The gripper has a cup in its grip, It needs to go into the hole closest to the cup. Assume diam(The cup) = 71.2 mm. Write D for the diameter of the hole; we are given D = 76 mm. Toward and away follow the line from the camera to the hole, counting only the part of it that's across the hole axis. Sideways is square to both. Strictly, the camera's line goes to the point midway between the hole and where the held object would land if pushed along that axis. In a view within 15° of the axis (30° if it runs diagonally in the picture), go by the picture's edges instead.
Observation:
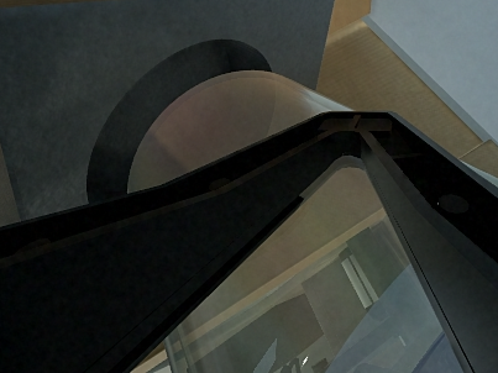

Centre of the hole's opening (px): (202, 141)
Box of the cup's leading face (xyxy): [127, 70, 328, 271]
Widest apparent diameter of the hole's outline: 235 px
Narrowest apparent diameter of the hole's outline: 142 px
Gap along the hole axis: 18 mm
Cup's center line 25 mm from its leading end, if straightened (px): (301, 217)
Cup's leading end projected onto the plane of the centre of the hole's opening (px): (209, 147)
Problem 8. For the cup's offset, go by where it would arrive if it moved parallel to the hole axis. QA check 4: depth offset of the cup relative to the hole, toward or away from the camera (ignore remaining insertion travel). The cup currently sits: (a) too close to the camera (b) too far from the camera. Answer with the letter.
b
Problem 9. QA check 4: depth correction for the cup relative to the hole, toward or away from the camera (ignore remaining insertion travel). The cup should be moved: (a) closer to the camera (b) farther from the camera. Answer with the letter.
a
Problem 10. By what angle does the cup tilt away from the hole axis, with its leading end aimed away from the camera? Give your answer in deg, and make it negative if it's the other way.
25
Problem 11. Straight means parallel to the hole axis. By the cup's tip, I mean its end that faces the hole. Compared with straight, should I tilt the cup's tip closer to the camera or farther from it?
Closer to the camera.
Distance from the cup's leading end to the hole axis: 5 mm
